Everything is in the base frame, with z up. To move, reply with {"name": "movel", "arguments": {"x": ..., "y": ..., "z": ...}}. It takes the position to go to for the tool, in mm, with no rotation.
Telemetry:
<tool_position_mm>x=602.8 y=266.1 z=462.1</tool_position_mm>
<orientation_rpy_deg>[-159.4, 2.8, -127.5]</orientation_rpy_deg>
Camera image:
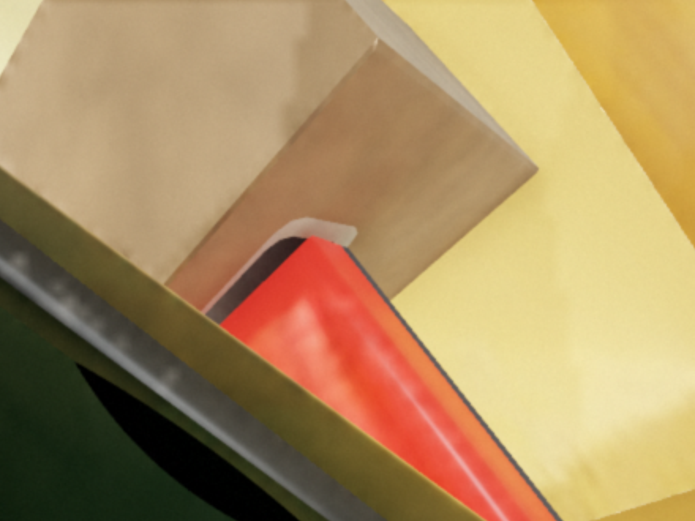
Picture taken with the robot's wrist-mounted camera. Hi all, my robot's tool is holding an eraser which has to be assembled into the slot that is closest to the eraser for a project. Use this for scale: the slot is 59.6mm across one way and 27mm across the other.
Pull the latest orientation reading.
[-159.4, 2.8, -127.5]
